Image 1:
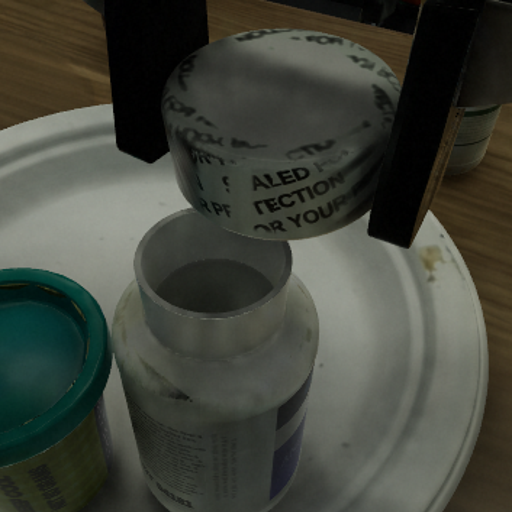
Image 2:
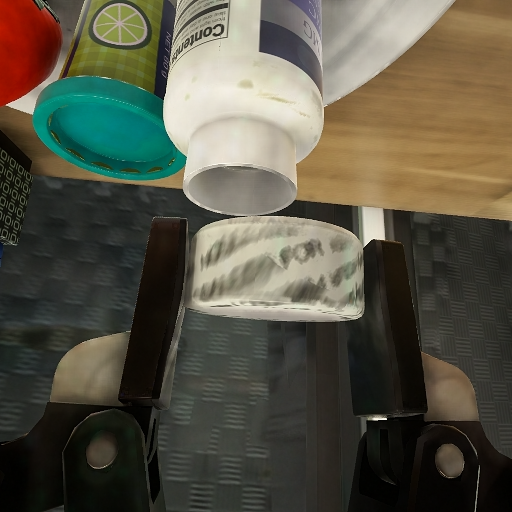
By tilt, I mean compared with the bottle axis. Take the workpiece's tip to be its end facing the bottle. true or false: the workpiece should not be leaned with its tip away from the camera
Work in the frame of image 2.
false

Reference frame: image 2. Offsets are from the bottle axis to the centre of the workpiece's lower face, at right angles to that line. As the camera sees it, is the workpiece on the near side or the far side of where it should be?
the near side

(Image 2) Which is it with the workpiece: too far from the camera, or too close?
Too close to the camera, 10.3 mm.

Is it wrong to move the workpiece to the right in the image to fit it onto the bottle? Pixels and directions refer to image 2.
Yes

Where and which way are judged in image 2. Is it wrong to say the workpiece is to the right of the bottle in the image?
No

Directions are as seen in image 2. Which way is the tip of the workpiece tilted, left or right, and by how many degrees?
Right, 2 degrees
